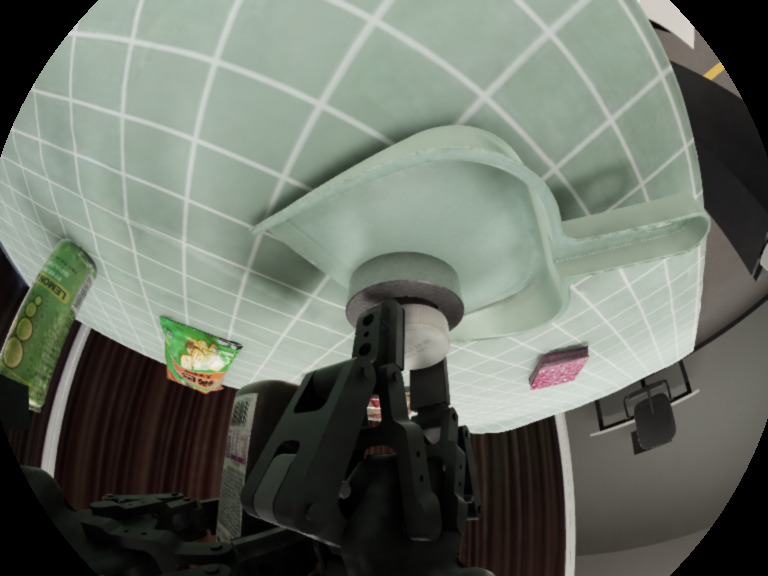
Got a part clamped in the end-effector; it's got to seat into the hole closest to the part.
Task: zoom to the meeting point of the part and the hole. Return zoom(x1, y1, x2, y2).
zoom(340, 250, 510, 420)
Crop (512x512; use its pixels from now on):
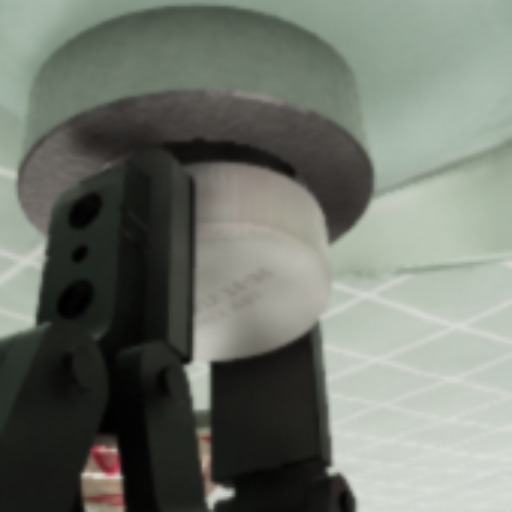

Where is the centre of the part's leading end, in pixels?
[214, 236]

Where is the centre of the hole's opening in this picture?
[195, 204]

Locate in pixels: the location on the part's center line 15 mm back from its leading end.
[216, 302]

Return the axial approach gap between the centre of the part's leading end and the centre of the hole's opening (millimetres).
7.2 mm

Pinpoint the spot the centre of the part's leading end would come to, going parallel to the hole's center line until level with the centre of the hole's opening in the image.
[214, 203]

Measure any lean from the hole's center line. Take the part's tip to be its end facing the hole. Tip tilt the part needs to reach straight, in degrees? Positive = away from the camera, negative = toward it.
-9°

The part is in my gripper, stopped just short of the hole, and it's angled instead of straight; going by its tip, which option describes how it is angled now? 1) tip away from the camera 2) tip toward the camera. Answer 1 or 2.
1

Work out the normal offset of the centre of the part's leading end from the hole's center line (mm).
3.5 mm
